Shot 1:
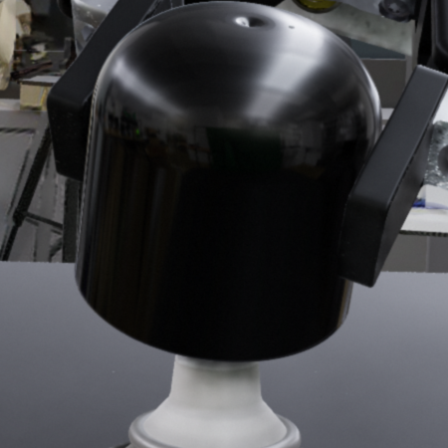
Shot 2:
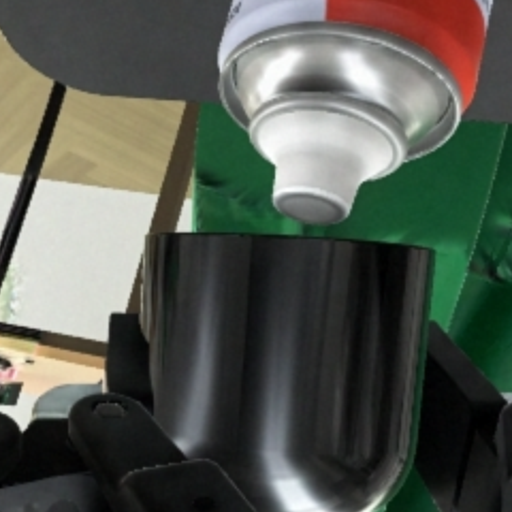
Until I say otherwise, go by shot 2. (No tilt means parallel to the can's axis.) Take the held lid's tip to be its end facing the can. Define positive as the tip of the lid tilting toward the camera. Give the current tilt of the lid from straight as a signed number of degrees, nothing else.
19.3
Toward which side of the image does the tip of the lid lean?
Left
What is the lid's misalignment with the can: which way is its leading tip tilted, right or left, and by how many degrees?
Left, 9.2 degrees
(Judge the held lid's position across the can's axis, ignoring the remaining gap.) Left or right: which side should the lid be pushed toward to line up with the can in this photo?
right
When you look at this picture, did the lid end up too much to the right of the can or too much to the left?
left
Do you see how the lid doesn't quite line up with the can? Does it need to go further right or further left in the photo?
It needs to go further right.
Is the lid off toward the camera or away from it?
toward
